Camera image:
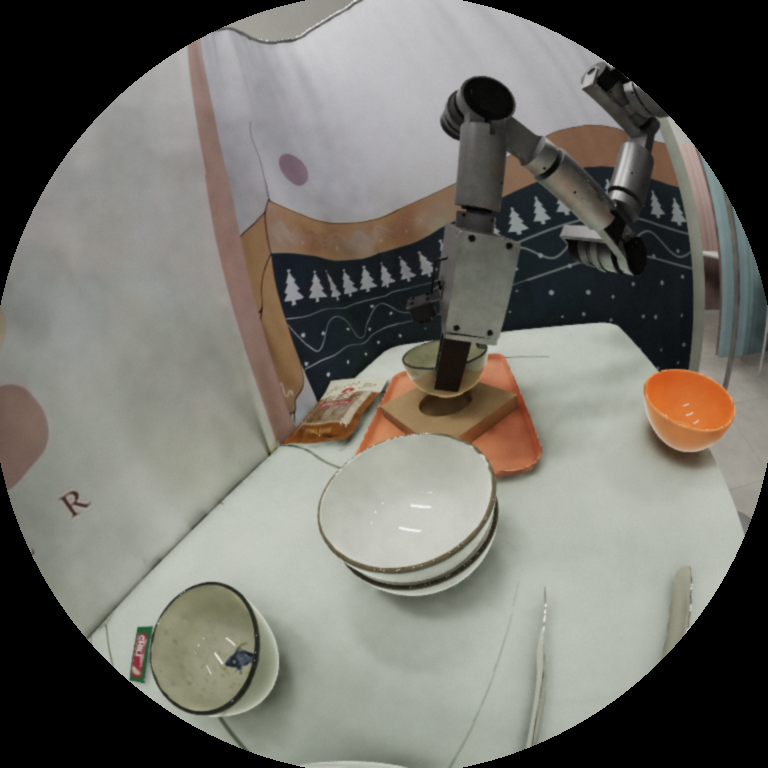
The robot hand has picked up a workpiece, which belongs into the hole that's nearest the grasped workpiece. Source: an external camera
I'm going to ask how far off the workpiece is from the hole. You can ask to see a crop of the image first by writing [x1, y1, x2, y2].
[410, 340, 540, 470]
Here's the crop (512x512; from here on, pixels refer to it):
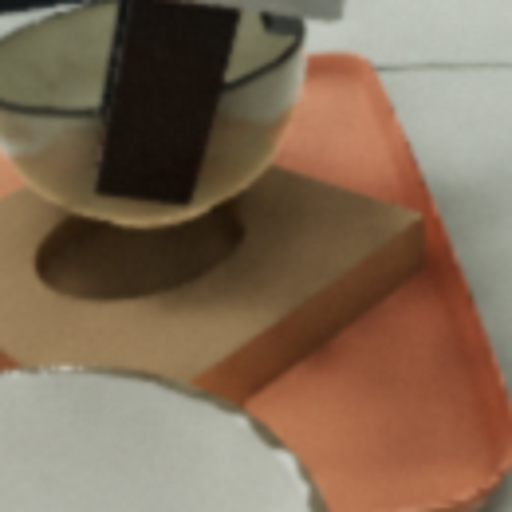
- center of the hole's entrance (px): (139, 238)
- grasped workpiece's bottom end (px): (159, 195)
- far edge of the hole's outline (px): (129, 190)
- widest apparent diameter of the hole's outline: 217 px
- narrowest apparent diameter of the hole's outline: 107 px
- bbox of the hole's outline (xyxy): [34, 184, 246, 301]
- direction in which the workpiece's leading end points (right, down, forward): [0.24, 0.89, 0.39]
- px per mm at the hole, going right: 2.9
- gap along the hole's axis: 7.4 mm
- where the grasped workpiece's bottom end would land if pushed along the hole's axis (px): (163, 213)
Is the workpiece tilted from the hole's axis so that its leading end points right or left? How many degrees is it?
4.5° left
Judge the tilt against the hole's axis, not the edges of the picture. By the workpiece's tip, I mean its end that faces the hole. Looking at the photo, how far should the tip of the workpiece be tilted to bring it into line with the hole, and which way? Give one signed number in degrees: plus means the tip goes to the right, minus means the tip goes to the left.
4.5°
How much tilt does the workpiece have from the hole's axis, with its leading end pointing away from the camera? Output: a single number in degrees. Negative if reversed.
0.0
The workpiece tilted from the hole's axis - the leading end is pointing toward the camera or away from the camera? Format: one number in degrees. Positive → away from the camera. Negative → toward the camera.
0.0
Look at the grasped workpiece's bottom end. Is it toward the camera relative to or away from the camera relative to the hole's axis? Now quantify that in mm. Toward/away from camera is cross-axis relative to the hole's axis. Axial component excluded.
Unclear from this view: probably between 4.0 mm away and 17.0 mm away. I'd look again from closer, or from another side.
